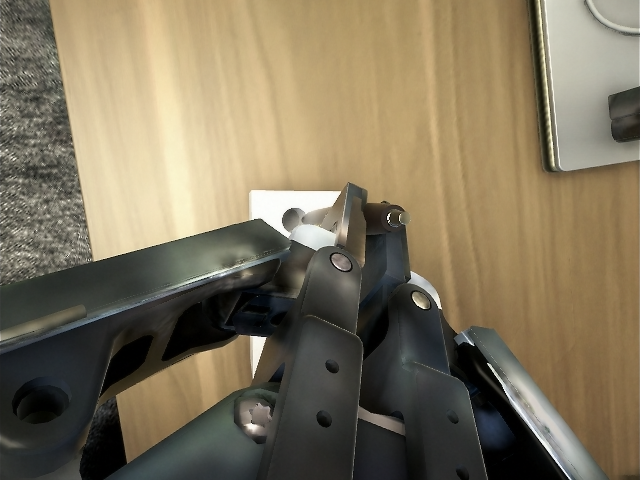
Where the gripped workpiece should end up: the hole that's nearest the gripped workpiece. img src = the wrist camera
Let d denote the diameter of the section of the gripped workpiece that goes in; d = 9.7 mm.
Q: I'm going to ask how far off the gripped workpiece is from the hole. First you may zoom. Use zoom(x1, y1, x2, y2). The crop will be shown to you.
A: zoom(250, 180, 350, 280)
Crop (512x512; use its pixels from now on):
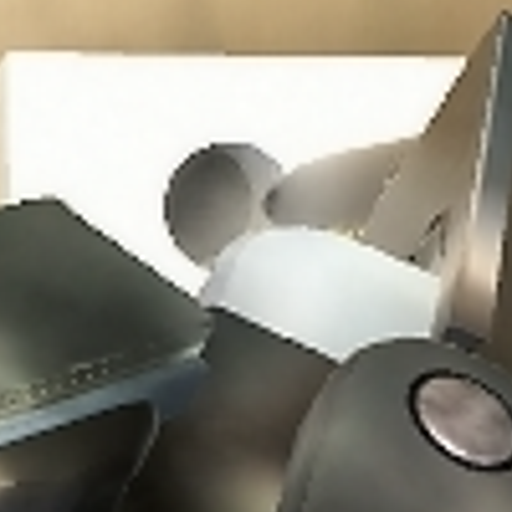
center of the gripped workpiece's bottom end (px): (287, 204)
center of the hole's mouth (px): (229, 208)
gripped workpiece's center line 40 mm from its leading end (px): (362, 203)
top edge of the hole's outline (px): (229, 140)
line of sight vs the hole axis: 8°
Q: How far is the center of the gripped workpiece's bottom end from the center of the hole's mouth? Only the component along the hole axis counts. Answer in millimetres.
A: Unclear when looking along the axis: roughly 0 to 9 mm. A side view would help.
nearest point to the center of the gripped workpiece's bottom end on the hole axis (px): (232, 208)
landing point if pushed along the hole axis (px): (283, 204)
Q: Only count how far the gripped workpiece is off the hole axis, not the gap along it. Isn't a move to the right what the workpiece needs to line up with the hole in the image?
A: No
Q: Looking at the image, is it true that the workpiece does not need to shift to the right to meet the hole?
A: Yes
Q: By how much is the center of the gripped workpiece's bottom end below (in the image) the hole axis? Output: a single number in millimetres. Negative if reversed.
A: -0.4
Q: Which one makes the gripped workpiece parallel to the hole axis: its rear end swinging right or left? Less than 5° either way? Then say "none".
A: none
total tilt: 2°
